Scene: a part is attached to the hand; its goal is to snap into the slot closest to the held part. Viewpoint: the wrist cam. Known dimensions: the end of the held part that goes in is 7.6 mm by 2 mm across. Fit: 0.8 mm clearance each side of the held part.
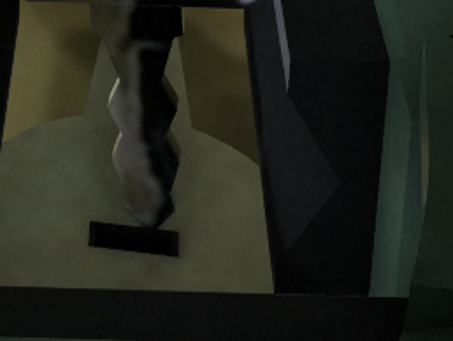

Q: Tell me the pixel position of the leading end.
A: (150, 221)
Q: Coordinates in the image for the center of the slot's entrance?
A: (133, 238)
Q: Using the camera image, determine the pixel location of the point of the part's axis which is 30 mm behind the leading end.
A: (138, 27)
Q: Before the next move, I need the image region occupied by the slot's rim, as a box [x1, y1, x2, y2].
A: [94, 223, 172, 255]
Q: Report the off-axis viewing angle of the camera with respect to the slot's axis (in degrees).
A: 44°
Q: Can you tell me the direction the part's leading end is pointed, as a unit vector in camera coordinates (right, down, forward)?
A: [0.07, 0.78, 0.62]
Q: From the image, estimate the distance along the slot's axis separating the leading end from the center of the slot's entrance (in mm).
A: 3.1 mm
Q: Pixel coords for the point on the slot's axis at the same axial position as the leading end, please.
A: (137, 220)
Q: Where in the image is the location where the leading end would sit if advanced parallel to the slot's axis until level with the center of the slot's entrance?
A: (147, 240)
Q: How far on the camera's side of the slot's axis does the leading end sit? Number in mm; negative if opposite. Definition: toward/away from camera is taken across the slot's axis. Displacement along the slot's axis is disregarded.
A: -0.3
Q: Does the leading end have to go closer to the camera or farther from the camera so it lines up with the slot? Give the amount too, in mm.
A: Closer, 0.3 mm
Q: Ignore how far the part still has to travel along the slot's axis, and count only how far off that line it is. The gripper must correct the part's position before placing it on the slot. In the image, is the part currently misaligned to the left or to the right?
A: To the right
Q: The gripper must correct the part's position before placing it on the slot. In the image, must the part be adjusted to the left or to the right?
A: To the left
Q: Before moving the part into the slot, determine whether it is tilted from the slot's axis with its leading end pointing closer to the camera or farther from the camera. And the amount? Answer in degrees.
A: Farther, 3°
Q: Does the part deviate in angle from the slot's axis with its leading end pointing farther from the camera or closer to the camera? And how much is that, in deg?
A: Farther, 3°
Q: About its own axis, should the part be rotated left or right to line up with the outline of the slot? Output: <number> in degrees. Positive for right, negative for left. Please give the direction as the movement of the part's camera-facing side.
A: 5
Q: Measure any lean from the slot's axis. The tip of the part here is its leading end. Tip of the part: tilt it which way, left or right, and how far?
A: 11° to the left
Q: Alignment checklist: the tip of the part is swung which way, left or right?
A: right
